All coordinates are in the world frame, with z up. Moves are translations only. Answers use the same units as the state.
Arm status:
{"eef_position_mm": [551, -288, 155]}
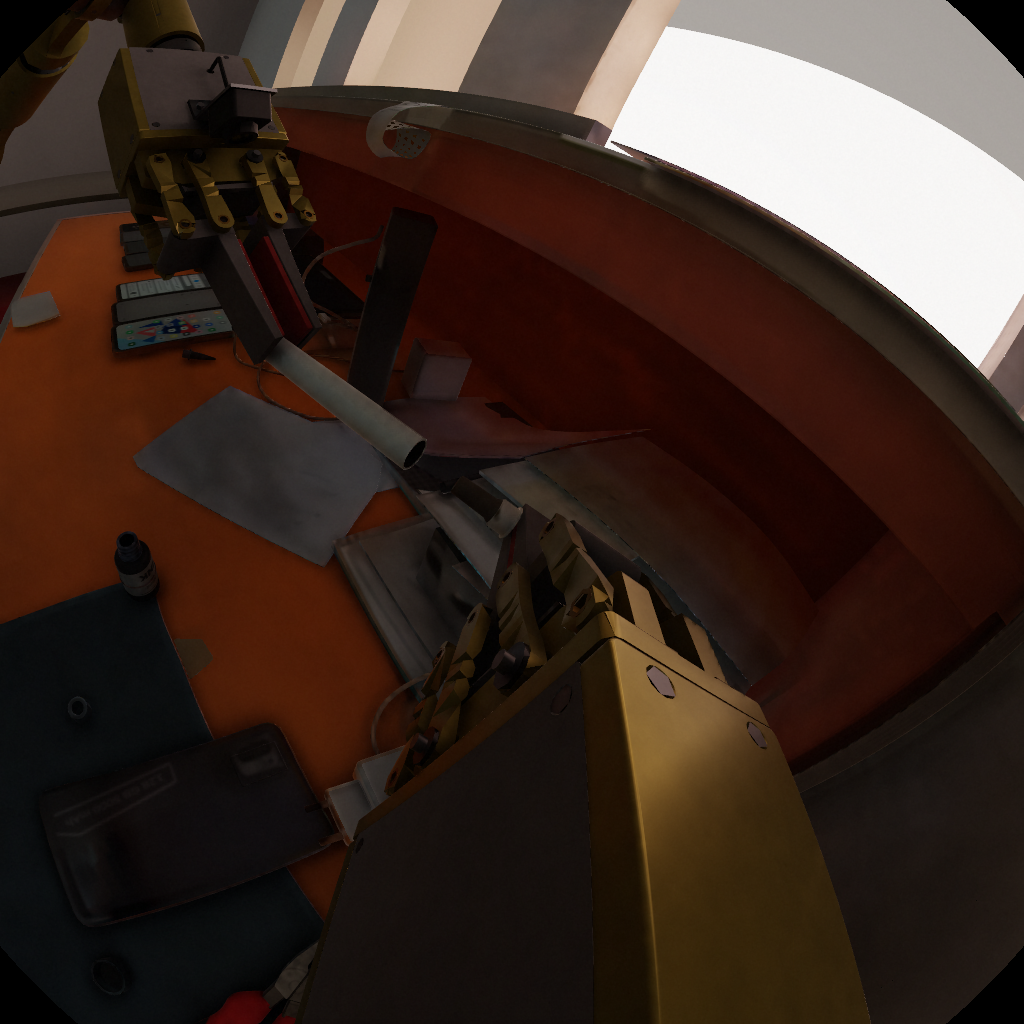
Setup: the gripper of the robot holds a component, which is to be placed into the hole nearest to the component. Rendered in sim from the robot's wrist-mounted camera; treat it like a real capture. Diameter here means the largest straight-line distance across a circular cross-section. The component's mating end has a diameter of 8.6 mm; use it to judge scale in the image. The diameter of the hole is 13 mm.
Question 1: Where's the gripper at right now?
[551, -288, 155]
